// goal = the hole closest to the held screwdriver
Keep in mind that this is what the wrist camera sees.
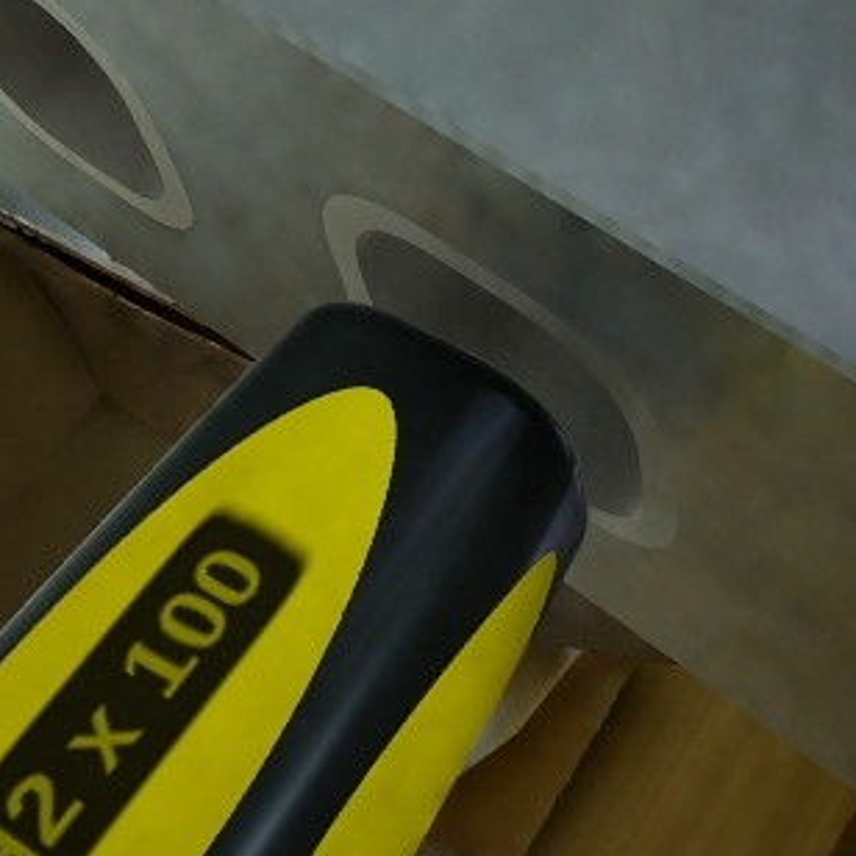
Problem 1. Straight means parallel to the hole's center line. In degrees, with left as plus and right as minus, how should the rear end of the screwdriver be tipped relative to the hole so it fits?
+6°
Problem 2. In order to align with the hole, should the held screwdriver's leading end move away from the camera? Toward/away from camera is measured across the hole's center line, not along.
yes
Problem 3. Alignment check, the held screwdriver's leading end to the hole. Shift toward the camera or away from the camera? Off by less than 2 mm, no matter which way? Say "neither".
away
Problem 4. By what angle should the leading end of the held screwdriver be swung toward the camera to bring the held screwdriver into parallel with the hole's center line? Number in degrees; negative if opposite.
3
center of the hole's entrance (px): (498, 378)
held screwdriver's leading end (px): (471, 392)
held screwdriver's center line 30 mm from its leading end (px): (194, 774)
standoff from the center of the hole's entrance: 6.2 mm
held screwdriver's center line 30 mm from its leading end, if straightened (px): (154, 743)
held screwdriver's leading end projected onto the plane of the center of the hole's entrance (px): (529, 328)
